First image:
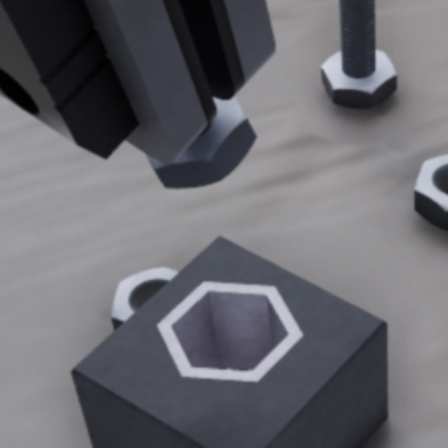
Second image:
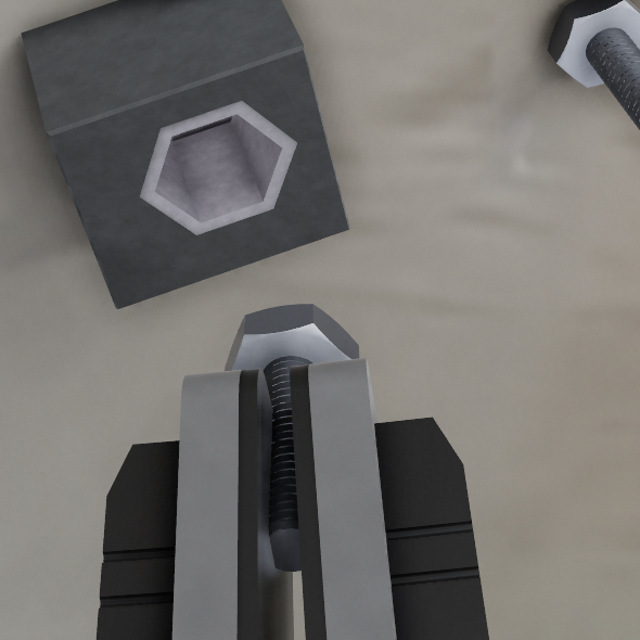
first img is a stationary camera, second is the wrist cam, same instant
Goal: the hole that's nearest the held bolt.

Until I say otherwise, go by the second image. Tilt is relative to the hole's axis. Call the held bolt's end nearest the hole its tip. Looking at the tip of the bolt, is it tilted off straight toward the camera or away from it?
Away

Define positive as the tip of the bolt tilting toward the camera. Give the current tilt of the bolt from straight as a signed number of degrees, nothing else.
-11

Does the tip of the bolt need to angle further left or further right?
Further left

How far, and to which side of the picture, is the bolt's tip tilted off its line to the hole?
13° to the right

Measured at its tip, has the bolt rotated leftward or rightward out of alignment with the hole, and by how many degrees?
Rightward, 13°
